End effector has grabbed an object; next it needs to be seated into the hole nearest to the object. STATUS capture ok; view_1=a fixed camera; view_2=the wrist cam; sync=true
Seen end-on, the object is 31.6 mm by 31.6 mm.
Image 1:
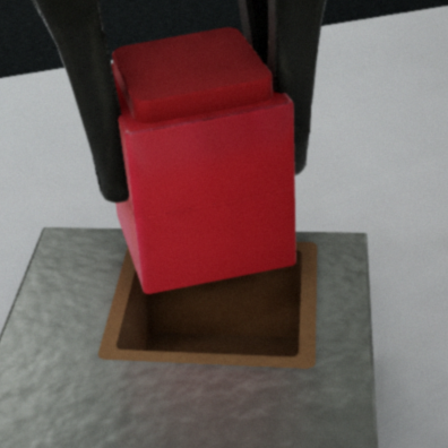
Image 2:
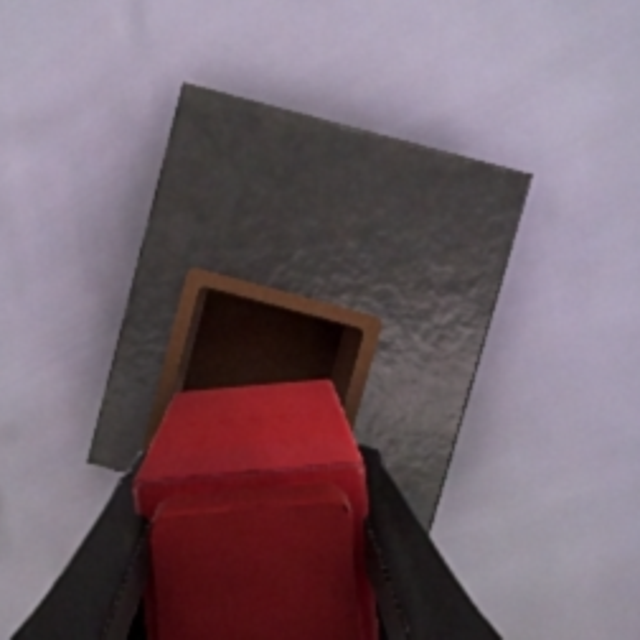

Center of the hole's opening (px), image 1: [213, 297]
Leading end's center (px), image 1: [202, 237]
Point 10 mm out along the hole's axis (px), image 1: [211, 257]
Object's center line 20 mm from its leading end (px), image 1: [195, 156]
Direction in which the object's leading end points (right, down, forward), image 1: [0.12, 0.82, 0.56]
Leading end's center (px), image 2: [259, 464]
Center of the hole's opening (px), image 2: [260, 388]
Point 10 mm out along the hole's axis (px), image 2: [259, 405]
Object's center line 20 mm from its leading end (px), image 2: [258, 519]
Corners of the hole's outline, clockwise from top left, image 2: [199, 284], [365, 329], [320, 490], [157, 447]
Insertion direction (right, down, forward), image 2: [0.02, -0.05, 1.00]
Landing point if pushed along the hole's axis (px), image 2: [260, 451]
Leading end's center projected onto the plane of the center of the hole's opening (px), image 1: [203, 260]

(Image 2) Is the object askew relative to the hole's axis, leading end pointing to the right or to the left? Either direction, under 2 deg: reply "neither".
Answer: neither

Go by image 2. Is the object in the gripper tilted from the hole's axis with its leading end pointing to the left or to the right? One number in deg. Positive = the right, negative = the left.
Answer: -1

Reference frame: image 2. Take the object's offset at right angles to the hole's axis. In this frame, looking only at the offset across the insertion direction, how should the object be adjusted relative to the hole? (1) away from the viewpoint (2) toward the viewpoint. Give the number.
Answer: 2

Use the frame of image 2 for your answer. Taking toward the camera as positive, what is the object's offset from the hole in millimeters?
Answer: -13.2 mm

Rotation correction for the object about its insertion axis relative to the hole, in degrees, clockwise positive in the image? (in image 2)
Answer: +20

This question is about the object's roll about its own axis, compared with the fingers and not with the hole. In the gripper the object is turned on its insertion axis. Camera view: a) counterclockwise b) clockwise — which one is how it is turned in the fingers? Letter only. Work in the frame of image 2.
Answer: a

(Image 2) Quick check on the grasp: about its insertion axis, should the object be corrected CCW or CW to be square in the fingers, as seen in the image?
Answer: CW
